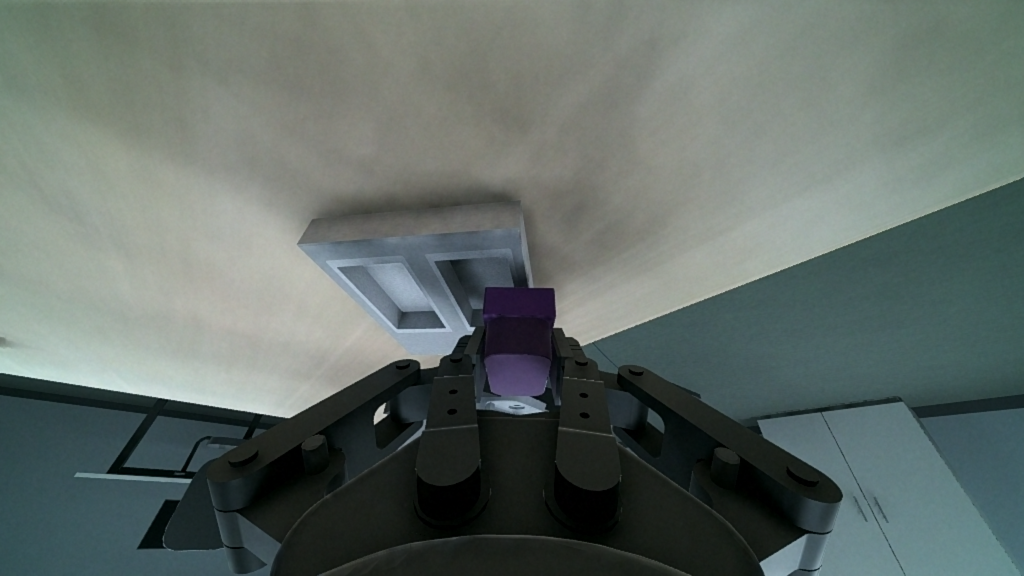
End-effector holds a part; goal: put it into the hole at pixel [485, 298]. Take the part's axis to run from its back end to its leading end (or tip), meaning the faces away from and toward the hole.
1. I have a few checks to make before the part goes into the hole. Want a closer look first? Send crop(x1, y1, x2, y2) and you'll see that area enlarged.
crop(390, 170, 640, 420)
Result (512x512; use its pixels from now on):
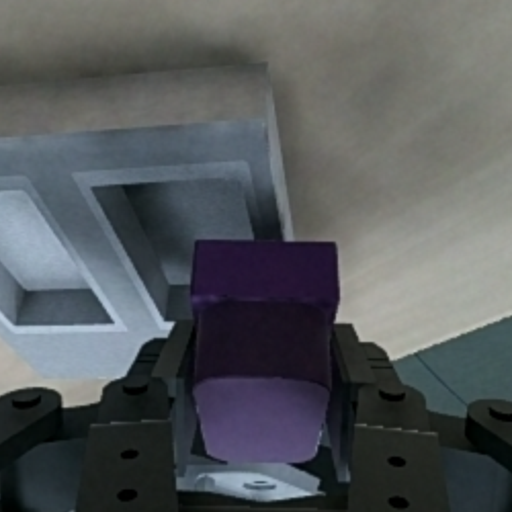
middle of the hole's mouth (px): (194, 262)
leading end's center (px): (263, 307)
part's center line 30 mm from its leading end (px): (261, 419)
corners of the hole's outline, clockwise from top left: (89, 185), (239, 176), (273, 319), (163, 322)
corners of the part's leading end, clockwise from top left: (194, 237), (337, 240), (314, 358), (210, 355)
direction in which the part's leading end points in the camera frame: [0.03, -0.82, 0.57]
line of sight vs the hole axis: 57.2°
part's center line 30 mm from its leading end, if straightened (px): (259, 419)
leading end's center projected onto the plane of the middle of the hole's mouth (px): (264, 281)
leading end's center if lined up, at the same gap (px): (191, 289)
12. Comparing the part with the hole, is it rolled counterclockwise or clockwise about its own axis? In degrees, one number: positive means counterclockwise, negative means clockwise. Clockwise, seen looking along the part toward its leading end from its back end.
-8.1
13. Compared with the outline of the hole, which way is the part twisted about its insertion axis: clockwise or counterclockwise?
It's twisted clockwise.
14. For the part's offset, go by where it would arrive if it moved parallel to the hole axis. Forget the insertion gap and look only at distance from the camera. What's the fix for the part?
Move it toward the camera.
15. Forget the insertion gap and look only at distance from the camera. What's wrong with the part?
Too far from the camera.
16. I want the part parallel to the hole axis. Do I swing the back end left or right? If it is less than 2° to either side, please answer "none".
none
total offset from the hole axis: 20.0 mm
